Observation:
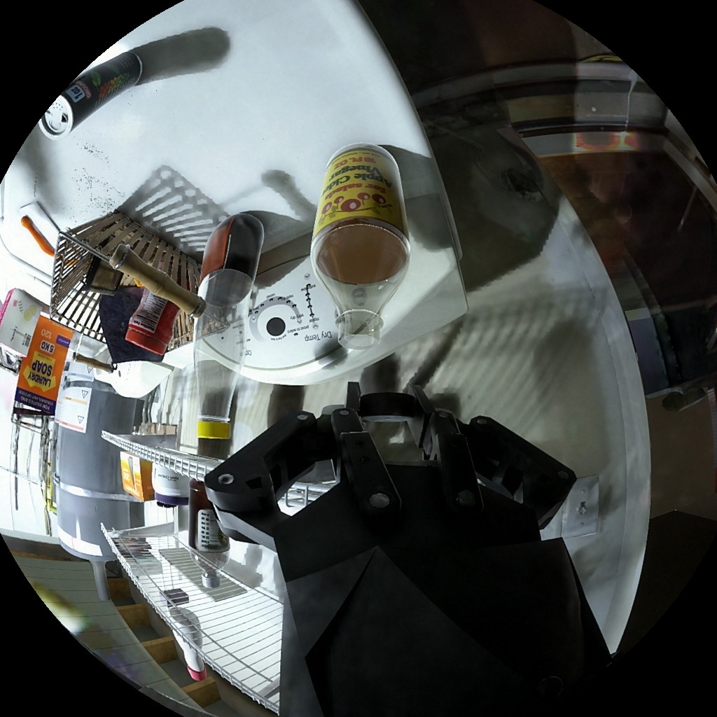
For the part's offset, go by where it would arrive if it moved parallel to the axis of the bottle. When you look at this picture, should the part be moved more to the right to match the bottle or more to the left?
left

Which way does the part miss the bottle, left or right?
right
